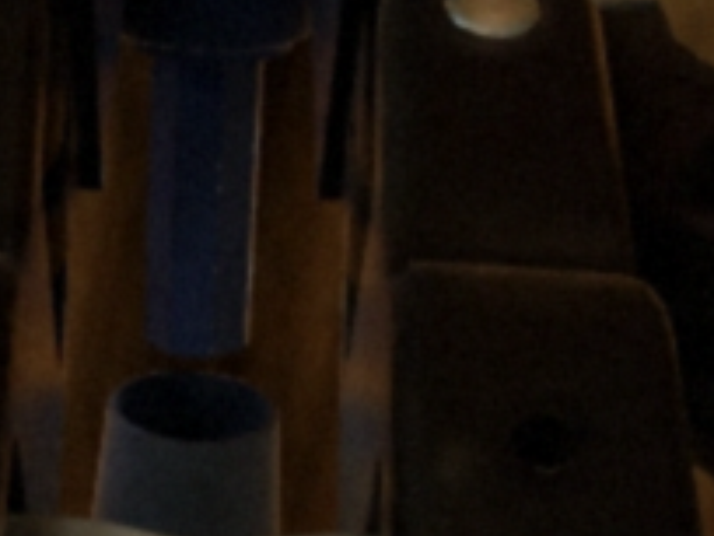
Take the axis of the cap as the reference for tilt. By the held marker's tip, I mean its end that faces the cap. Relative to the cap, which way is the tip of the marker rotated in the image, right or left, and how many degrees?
Right, 2 degrees
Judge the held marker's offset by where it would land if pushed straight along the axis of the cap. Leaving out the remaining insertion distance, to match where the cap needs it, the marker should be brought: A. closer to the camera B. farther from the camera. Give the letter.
B
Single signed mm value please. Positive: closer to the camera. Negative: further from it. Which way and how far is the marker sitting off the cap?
1.8
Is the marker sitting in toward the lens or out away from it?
in
